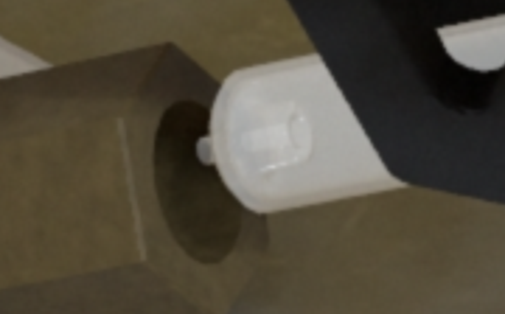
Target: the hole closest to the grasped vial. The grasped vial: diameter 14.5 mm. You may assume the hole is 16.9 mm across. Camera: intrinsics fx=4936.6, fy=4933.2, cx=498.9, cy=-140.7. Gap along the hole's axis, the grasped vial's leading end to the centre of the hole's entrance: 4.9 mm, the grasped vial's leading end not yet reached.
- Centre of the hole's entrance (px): (198, 181)
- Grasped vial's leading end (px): (204, 151)
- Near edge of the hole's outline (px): (155, 190)
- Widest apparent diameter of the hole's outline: 166 px
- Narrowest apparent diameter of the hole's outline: 86 px
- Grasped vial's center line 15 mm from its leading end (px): (334, 125)
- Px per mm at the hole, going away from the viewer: 5.1
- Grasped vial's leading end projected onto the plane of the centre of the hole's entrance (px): (161, 159)
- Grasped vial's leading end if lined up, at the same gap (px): (240, 173)
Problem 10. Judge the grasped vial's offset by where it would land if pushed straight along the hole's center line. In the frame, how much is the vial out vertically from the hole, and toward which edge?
2.9 mm, toward the top edge
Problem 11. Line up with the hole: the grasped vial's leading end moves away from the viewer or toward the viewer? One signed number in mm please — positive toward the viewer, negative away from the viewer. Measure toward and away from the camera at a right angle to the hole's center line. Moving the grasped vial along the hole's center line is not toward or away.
-6.1
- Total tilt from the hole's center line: 0°
